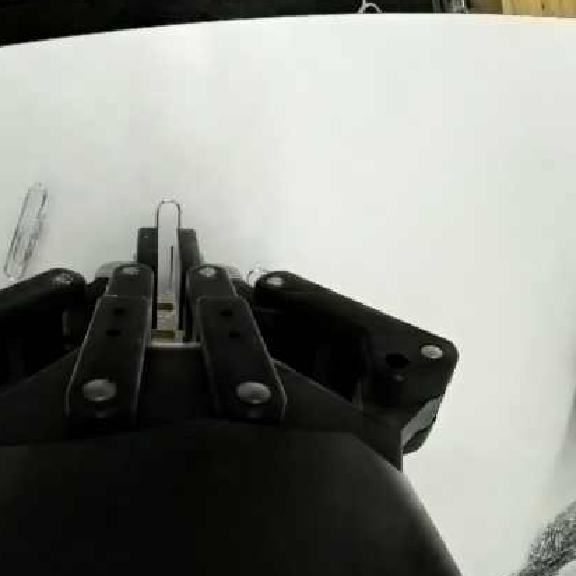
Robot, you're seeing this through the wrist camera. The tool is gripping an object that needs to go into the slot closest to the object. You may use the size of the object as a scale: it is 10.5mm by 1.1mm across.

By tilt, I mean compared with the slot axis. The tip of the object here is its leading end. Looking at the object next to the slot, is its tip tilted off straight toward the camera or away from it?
Its tip is tilted off toward the camera.
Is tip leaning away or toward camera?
toward
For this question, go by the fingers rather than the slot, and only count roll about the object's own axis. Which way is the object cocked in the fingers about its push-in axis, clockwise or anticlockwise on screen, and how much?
anticlockwise, 11°
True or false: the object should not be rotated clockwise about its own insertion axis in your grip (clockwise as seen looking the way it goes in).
False
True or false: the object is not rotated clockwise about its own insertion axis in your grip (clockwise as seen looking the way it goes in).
True
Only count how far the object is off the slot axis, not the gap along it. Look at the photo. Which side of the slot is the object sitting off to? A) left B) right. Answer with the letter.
B
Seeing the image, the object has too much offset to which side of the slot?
The right
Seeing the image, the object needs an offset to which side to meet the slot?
The left
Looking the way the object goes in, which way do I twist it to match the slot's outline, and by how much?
Clockwise, 10°
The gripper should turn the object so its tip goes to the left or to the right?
So the tip goes to the left.
